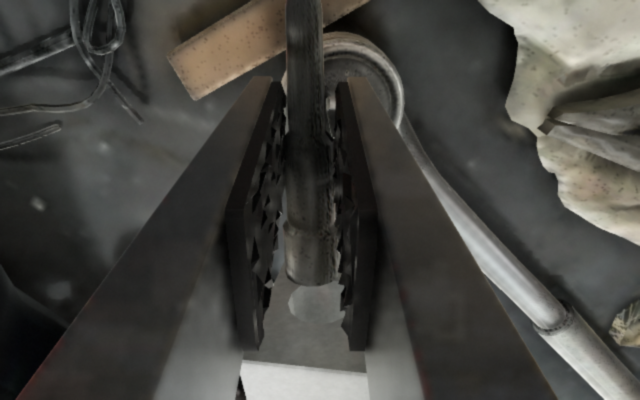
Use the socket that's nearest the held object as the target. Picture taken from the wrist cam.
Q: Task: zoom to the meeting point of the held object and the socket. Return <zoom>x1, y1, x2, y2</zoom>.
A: <zoom>140, 60, 480, 400</zoom>
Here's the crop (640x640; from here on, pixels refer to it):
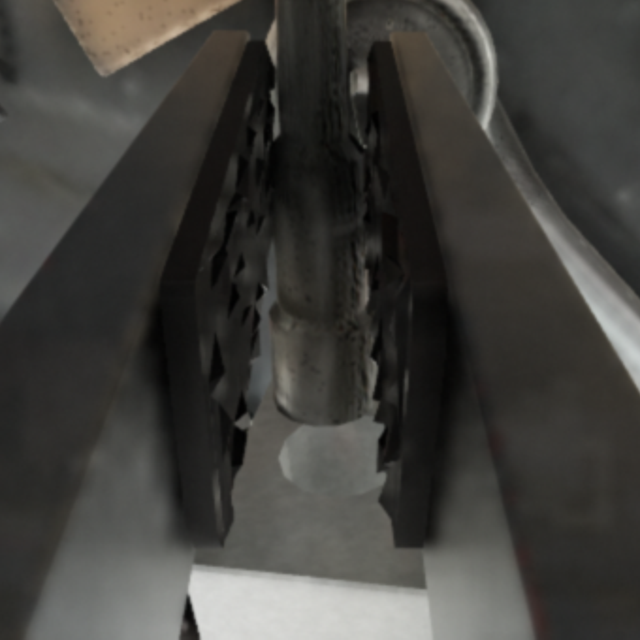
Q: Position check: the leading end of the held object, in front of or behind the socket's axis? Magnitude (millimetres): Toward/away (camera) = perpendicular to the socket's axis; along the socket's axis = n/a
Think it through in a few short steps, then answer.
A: Leading end at (324, 396), socket at (343, 452)
Gap along the axis ≈ 14.2 mm
Pushed straight in, it lands at (333, 477)
Its miss has a component of 23.8 px toward the viewer
Scale that way ≈ 4.73 px/mm
Offset = 23.8 / 4.73 = 5.0 mm
=> In front, 5.0 mm
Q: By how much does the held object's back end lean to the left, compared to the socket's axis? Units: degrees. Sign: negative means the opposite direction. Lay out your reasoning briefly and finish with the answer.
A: Leading end at (324, 396)
30 mm back along its center line: (317, 188)
If it were straight, that would be at (298, 188)
The difference has a component of 18.7 px to the right
At about 8.62 px/mm, that's 18.7 / 8.62 = 2.2 mm
Its back end leans asin(2.2 / 30) = 4° that way, so its leading end points to the left
=> -4
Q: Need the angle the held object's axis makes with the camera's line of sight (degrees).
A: 53°
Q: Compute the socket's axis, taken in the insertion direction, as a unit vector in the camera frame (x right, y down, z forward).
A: [0.09, 0.89, 0.46]
